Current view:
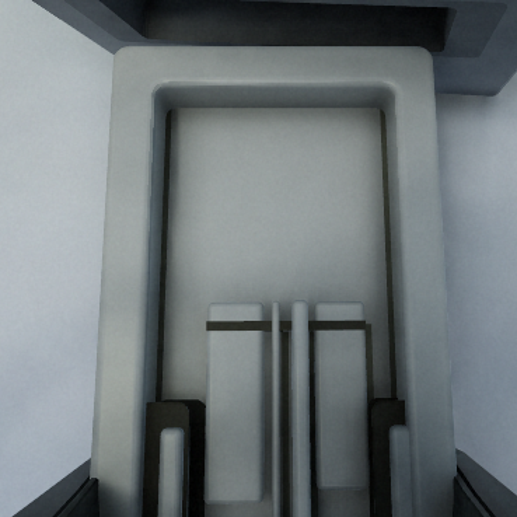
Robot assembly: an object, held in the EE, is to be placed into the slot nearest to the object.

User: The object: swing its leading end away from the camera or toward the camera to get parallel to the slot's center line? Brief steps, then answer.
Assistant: If it were straight, the object would be seen about 75° from end-on
It's seen about 59° from end-on
Its tail end leans 75 - 59 = 16° toward the camera, so its leading end points away from the camera
Answer: Toward
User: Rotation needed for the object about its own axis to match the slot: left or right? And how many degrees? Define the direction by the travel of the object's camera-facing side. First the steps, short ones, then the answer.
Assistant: Across its leading end, its midline runs from (129, 70) to (419, 70)
Matched to the slot, that would run from (137, 82) to (423, 57)
So it's rolled about 9° right
Answer: Left, 9°
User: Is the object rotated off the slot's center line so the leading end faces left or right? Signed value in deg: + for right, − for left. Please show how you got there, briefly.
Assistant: Leading end at (274, 70)
50 mm back along its center line: (275, 324)
If it were straight, that would be at (251, 319)
The difference has a component of 22.2 px right
At about 5.18 px/mm, that's 22.2 / 5.18 = 4.3 mm
Its tail end leans asin(4.3 / 50) = 5° that way, so its leading end points left
Answer: -5
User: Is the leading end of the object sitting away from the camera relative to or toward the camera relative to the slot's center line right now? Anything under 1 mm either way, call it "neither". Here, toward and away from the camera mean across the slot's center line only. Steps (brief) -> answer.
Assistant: Leading end at (274, 70), slot at (277, 25)
Gap along the axis ≈ 5.5 mm
Pushed straight in, it lands at (277, 41)
Its miss has a component of 16.0 px away from the camera
Scale that way ≈ 1.87 px/mm
Offset = 16.0 / 1.87 = 8.6 mm
Answer: Away
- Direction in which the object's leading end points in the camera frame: [-0.01, -0.98, 0.17]
